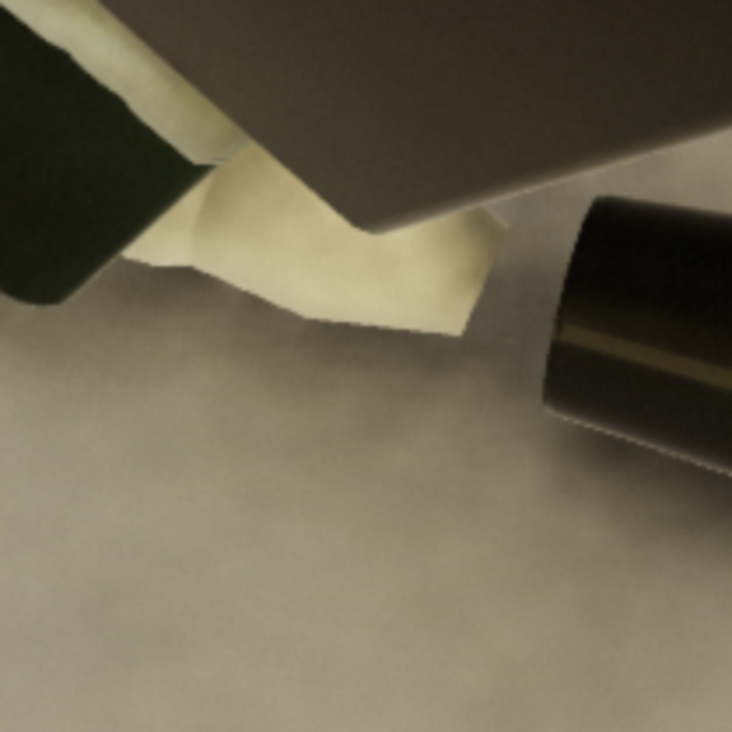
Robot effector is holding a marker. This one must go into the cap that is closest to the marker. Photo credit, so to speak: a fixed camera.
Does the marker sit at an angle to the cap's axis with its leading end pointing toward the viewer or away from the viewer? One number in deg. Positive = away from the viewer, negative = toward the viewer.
9
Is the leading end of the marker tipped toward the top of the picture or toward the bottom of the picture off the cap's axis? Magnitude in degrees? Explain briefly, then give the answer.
Leading end at (484, 281)
10 mm back along its center line: (349, 219)
If it were straight, that would be at (343, 246)
The difference has a component of 27.5 px toward the top of the picture
At about 14.87 px/mm, that's 27.5 / 14.87 = 1.8 mm
Its back end leans asin(1.8 / 10) = 10° that way, so its leading end points toward the bottom of the picture
Final answer: Down, 10 degrees
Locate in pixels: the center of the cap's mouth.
(577, 303)
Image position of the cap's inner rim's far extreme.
(589, 306)
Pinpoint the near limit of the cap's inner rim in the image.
(564, 300)
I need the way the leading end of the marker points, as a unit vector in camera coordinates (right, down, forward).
[0.91, 0.41, 0.05]
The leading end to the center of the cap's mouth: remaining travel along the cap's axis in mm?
6.8 mm
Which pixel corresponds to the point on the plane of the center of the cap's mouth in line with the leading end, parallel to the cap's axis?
(582, 305)
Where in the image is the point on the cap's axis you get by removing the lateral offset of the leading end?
(479, 279)
